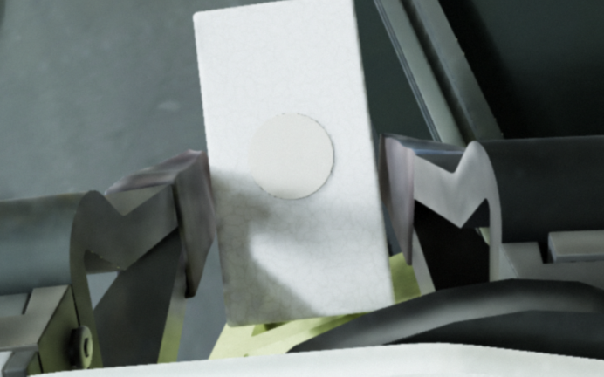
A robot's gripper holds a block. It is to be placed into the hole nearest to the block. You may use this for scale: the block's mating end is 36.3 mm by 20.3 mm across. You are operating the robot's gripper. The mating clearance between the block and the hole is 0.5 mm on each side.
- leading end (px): (312, 310)
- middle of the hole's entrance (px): (315, 341)
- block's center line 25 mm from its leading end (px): (298, 199)
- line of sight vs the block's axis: 79.6 degrees
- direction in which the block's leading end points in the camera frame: [0.12, 0.99, -0.11]
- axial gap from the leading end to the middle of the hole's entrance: 6 mm
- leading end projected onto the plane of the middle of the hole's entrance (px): (322, 335)
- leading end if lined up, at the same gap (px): (305, 316)
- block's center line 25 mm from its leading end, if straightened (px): (271, 207)

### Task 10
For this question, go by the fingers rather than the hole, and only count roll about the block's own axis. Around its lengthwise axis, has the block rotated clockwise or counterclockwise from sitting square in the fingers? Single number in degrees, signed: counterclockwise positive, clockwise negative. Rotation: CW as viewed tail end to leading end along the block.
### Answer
-1.5

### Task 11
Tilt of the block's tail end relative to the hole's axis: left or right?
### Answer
right

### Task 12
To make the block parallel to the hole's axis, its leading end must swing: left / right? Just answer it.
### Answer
right

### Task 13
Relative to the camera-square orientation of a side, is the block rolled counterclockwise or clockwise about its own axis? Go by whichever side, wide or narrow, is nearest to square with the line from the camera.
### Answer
clockwise

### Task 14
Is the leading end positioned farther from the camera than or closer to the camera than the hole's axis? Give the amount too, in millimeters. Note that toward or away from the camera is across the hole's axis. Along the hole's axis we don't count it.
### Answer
2 mm farther

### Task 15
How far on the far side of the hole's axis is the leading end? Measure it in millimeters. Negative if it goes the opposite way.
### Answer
2

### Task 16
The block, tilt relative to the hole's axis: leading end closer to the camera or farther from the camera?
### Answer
closer

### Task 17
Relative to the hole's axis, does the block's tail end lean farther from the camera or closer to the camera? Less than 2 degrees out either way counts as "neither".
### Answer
farther

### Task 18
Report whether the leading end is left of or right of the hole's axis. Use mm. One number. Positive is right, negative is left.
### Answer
2
